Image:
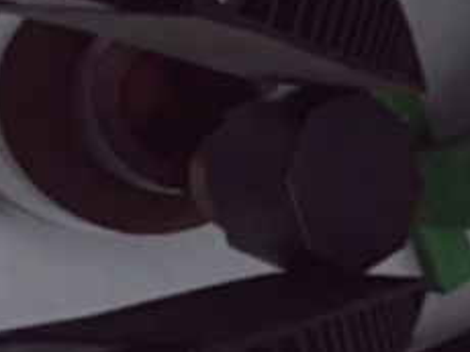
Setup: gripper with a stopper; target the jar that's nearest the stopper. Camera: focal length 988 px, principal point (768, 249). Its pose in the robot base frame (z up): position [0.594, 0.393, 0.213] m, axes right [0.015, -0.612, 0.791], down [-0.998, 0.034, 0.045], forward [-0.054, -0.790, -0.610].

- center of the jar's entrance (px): (194, 103)
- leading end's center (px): (236, 178)
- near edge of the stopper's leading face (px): (186, 184)
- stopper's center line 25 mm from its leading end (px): (344, 182)
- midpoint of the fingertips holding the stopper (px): (361, 182)
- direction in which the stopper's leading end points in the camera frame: [-0.94, -0.05, 0.35]
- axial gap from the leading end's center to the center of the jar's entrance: 17.1 mm
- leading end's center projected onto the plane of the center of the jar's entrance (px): (195, 178)
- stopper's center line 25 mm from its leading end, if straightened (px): (305, 179)
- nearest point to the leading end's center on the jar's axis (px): (235, 99)
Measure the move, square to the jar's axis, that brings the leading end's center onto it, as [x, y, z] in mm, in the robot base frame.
[14.3, -0.1, 0.0]
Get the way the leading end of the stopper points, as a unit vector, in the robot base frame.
[0.01, 0.30, -0.95]
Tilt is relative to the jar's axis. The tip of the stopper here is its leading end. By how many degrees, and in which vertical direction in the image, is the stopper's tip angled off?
3° up
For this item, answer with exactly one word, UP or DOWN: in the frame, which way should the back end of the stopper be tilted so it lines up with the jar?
UP
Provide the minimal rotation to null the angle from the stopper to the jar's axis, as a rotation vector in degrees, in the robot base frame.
[-17, 1, 0]
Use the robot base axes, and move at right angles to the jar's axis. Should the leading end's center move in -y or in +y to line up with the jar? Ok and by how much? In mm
-y, 0.1 mm
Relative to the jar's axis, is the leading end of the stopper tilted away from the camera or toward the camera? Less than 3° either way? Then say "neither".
toward
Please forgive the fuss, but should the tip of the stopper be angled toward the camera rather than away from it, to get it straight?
No
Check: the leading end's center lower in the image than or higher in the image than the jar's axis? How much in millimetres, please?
lower, 14.2 mm
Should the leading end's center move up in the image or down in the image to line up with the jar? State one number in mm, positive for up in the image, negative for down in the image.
14.2
